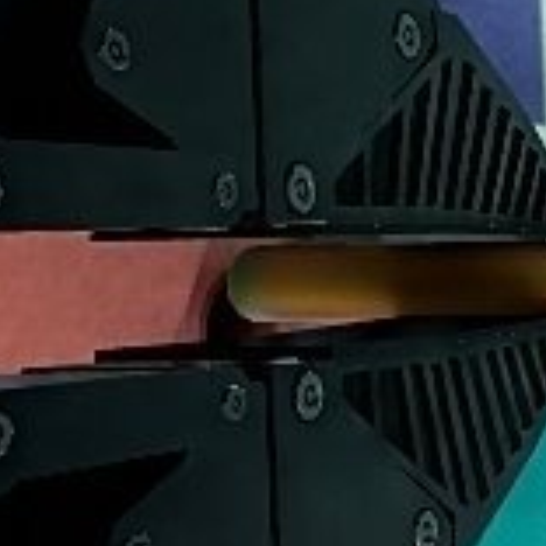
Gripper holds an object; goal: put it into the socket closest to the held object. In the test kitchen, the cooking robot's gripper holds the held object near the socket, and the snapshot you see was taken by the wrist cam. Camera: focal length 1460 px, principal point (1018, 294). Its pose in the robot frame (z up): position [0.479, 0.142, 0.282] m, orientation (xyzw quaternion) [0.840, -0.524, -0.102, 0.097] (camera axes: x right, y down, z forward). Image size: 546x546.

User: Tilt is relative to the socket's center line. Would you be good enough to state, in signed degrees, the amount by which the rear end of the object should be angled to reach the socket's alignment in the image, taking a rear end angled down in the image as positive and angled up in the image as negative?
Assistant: +3°
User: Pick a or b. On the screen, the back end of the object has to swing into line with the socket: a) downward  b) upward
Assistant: a
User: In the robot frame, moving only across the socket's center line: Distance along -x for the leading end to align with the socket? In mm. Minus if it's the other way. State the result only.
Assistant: +7
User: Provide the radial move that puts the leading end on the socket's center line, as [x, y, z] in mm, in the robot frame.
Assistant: [-7.1, -3.2, -1.3]
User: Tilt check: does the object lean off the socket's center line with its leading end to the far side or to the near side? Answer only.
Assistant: far side
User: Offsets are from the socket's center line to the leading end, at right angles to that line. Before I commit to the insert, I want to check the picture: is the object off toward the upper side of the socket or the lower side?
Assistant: It's off toward the upper side in the picture.
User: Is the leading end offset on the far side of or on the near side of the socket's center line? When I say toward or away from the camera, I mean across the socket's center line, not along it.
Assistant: near side
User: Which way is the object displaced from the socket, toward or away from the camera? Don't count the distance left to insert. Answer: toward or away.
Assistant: toward
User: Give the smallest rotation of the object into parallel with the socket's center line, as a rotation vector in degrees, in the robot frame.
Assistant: [6, 3, -6]
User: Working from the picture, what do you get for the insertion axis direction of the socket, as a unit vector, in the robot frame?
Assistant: [-0.41, 0.91, 0.00]
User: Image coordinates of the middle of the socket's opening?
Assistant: (239, 330)
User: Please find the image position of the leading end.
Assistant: (248, 283)
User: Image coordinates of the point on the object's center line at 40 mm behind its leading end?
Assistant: (496, 279)
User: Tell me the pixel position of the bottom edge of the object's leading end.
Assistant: (248, 321)
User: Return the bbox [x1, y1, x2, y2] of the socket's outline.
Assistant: [205, 275, 271, 385]
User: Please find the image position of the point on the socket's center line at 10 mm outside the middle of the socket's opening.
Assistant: (304, 333)
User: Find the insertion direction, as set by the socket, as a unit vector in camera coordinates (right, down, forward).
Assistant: [-1.00, -0.05, 0.06]
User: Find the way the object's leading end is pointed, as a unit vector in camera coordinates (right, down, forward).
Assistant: [-0.98, 0.02, 0.19]
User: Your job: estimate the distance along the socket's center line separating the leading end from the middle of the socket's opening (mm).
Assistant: 3 mm
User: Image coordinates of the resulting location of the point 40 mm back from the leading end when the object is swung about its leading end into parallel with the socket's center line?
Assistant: (514, 296)
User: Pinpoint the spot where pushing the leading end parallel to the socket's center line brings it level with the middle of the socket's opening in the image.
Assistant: (228, 282)
